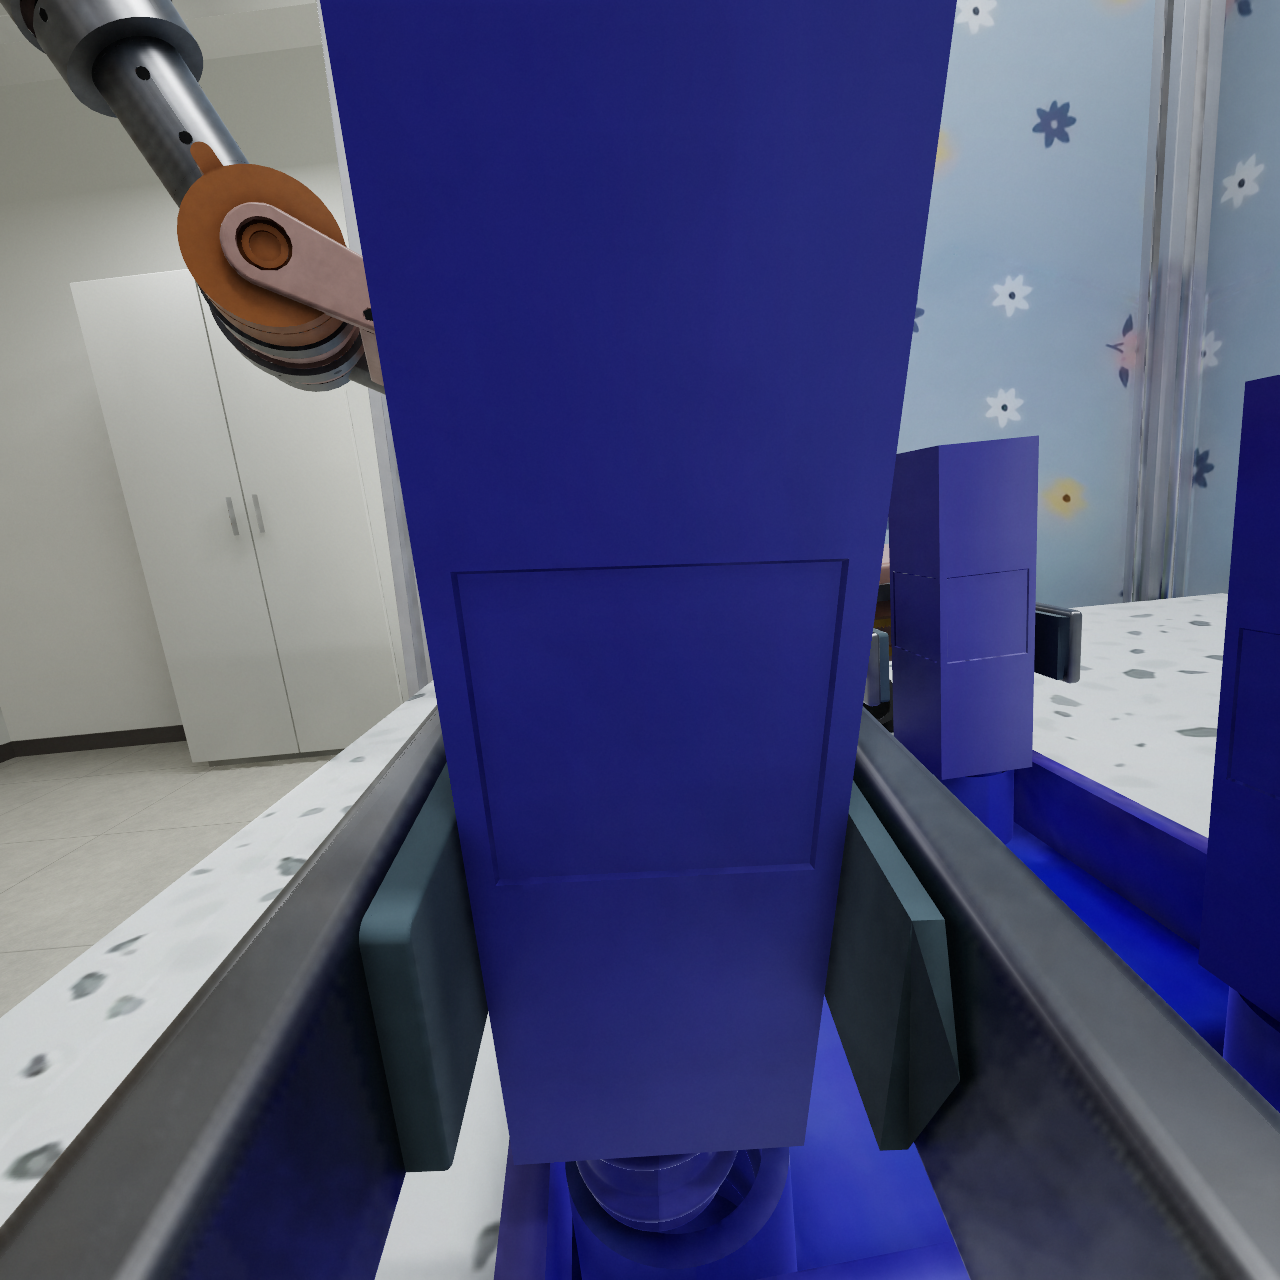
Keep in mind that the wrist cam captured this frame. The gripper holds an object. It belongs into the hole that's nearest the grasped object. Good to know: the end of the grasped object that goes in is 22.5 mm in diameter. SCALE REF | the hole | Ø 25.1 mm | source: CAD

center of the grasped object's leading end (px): [653, 1142]
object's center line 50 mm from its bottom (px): [647, 863]
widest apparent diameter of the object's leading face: 167 px
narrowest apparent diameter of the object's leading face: 147 px
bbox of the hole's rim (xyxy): [590, 1065, 762, 1233]
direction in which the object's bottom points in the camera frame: [0.02, 0.92, 0.39]
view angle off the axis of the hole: 40.3°
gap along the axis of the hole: 4 mm
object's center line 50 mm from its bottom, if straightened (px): [613, 813]
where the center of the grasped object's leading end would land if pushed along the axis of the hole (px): [656, 1167]
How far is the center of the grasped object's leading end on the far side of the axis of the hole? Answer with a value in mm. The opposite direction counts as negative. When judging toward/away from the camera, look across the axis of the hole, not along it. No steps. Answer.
-4
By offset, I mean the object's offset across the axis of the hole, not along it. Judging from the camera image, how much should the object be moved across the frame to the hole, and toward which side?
3 mm toward the right
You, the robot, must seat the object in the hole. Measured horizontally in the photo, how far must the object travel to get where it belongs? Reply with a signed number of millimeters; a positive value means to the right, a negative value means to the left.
+3 mm
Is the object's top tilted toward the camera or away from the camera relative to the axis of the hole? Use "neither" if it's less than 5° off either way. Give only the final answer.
toward
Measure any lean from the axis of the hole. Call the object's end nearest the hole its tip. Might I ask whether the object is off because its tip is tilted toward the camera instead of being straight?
No
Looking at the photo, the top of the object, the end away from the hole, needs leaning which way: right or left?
left
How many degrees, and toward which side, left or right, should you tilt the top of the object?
3.7 degrees, left
